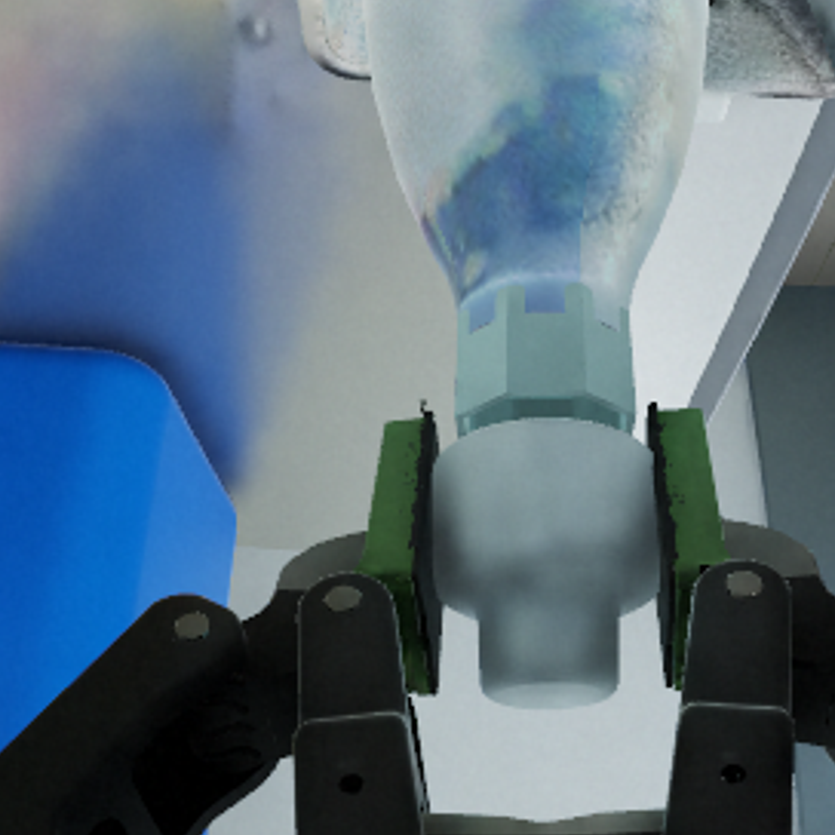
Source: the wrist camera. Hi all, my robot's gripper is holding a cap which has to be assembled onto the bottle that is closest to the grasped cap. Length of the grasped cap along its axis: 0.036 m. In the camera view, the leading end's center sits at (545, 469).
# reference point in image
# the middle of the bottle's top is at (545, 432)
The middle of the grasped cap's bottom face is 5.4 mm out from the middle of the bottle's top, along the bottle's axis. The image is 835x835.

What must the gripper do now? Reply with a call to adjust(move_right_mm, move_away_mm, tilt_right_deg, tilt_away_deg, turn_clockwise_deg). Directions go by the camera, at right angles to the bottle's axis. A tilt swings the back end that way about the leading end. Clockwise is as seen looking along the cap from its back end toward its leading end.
adjust(0.1, -2.0, 0, 4, 0)

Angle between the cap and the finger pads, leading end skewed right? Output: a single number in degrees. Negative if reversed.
0.0
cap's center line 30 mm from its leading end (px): (548, 656)
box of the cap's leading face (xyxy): [432, 413, 657, 515]
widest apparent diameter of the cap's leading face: 225 px
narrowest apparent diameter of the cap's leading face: 102 px
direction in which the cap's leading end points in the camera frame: [-0.01, -0.74, 0.67]
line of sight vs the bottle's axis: 64.4°
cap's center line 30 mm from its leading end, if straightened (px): (548, 660)
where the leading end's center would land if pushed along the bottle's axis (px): (544, 438)
